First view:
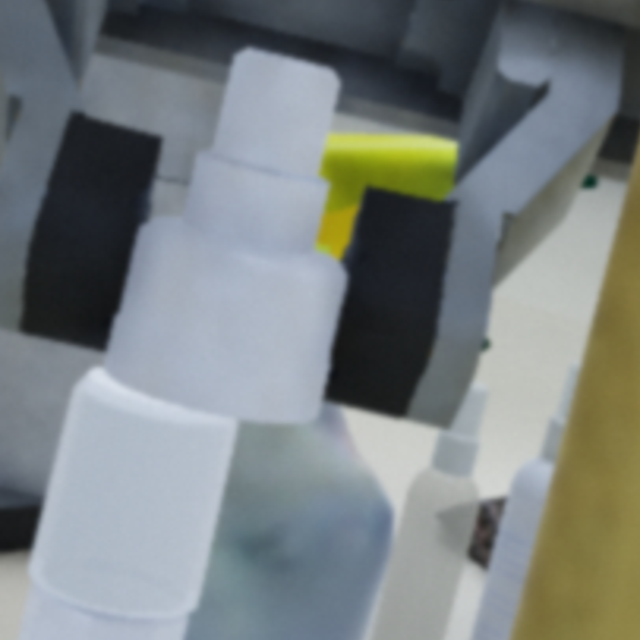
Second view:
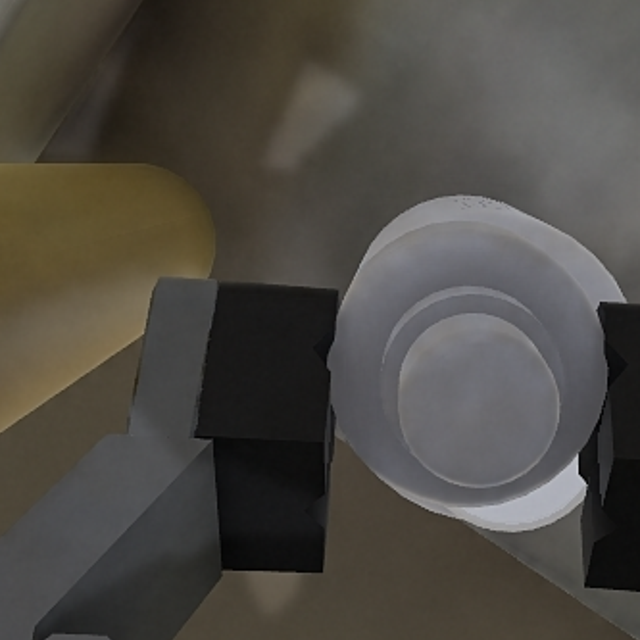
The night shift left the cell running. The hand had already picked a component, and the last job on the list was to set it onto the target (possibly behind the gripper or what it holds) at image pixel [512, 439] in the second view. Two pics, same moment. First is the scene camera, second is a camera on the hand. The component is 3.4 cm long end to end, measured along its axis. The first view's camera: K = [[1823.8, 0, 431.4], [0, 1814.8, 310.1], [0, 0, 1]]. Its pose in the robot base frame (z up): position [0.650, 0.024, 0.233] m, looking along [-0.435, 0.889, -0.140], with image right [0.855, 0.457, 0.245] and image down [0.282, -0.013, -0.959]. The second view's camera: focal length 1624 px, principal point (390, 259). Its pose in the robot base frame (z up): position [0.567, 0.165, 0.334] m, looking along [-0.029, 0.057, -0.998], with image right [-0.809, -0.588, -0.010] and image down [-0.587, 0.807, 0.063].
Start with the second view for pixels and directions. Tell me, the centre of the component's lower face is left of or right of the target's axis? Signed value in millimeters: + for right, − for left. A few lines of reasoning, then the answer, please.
Leading end at (460, 347), target at (512, 439)
Gap along the axis ≈ 2.7 mm
Pushed straight on, it lands at (459, 343)
Its miss has a component of 53.0 px left
Scale that way ≈ 11.38 px/mm
Offset = 53.0 / 11.38 = 4.7 mm
=> -4.7
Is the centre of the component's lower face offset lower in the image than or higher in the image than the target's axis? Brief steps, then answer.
Leading end at (460, 347), target at (512, 439)
Gap along the axis ≈ 2.7 mm
Pushed straight on, it lands at (459, 343)
Its miss has a component of 95.8 px up in the image
Scale that way ≈ 11.29 px/mm
Offset = 95.8 / 11.29 = 8.5 mm
=> higher
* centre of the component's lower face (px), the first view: (211, 390)
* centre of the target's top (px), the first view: (160, 387)
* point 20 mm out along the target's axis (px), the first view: (204, 203)
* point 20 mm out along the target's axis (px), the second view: (529, 485)
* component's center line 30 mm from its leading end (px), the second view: (477, 401)
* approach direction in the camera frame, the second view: [0.01, -0.06, 1.00]
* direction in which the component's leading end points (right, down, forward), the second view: [0.01, -0.07, 1.00]
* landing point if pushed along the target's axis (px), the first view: (205, 416)
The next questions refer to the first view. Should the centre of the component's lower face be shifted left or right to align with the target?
left
